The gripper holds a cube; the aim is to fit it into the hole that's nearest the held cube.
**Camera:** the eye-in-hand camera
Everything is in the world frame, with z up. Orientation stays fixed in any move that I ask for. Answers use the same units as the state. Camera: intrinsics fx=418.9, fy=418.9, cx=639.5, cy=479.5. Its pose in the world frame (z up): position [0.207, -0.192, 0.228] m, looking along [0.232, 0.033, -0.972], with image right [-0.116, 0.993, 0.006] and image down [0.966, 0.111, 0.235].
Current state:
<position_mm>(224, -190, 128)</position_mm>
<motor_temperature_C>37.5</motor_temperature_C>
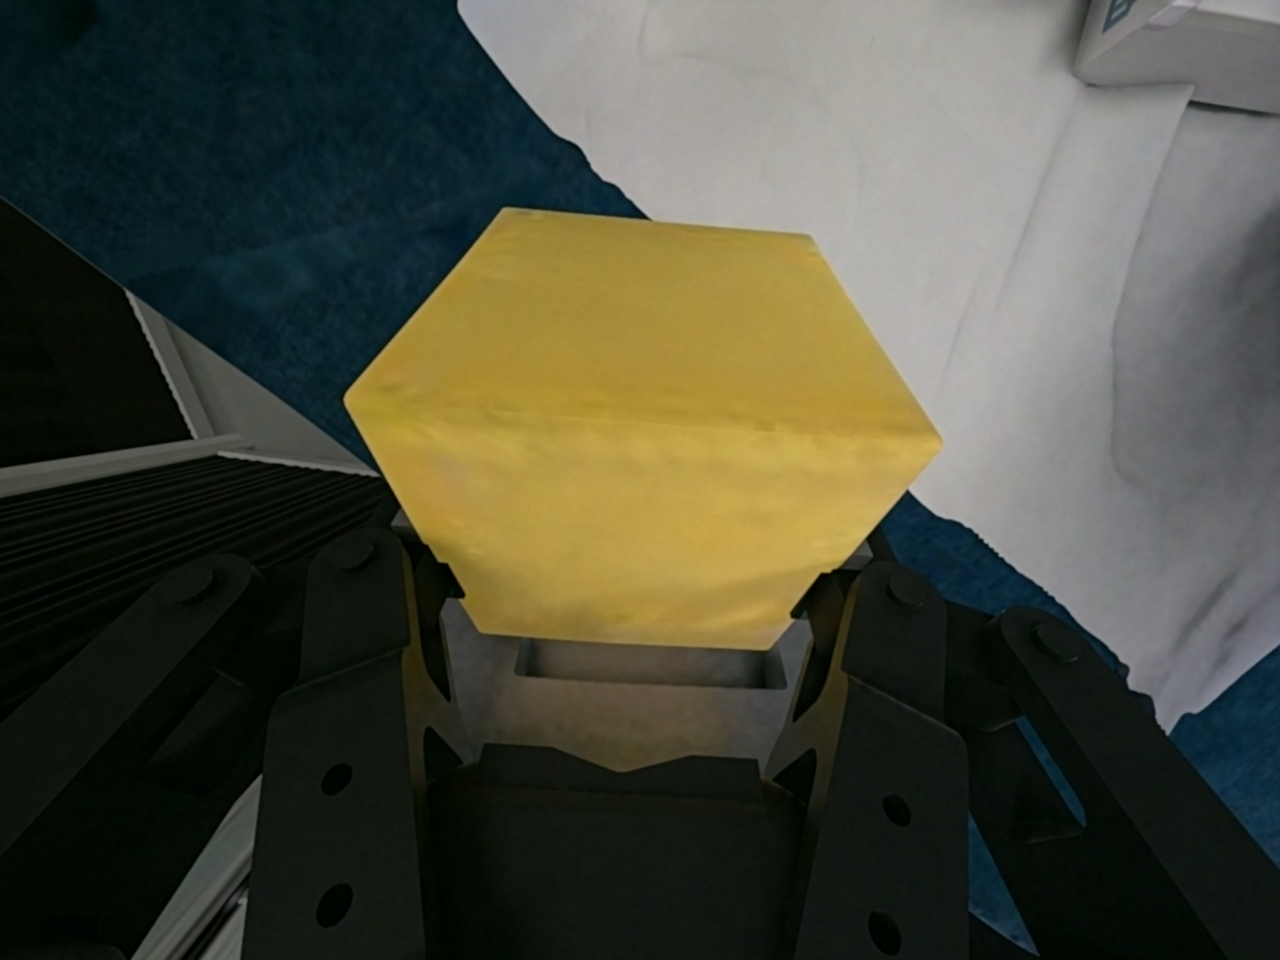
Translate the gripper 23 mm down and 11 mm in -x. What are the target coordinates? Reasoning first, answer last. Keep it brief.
Now at (224, -190, 128)
Move by (-11, 0, -23)
x: 224 - 11 = 213
y: -190 + 0 = -190
z: 128 - 23 = 105
Answer: (213, -190, 105)
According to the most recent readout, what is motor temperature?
37.5 C
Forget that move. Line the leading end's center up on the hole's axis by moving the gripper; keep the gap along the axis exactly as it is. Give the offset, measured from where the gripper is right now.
(-2, 8, -3)
